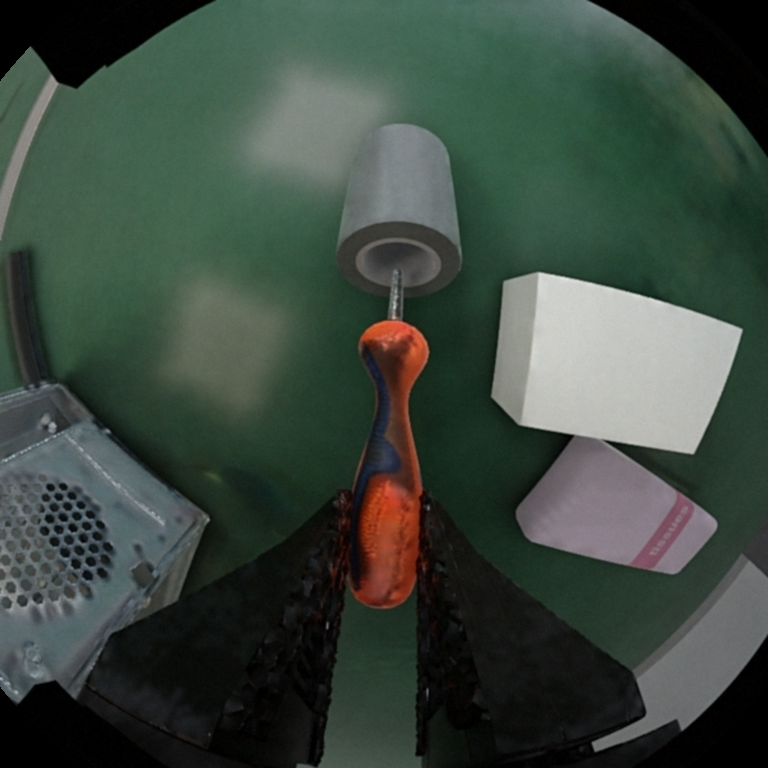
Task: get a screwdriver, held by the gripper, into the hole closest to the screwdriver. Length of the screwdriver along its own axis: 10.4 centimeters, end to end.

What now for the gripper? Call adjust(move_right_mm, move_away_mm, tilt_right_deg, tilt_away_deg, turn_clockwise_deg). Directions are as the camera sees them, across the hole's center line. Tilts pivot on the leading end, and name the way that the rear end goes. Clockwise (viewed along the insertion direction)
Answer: adjust(0.0, -2.5, 1, -15, 0)
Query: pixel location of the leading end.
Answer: (398, 270)
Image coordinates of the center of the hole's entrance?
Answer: (398, 264)
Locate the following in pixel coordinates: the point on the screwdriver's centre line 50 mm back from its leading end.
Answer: (389, 438)
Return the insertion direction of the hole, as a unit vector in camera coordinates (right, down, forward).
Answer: [0.05, -0.95, 0.31]
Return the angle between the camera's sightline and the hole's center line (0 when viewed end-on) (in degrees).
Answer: 51°
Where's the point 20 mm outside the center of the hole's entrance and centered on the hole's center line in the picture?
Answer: (396, 323)
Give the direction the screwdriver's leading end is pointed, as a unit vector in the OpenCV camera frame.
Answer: [0.05, -1.00, 0.06]
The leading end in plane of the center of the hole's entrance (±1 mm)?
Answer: yes
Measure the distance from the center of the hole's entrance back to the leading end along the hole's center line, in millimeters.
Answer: 0.3 mm
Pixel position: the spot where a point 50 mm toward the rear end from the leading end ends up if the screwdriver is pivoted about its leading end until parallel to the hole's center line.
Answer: (392, 437)
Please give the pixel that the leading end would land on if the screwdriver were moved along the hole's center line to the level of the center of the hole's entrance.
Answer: (398, 270)
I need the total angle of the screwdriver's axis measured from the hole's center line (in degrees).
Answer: 15°
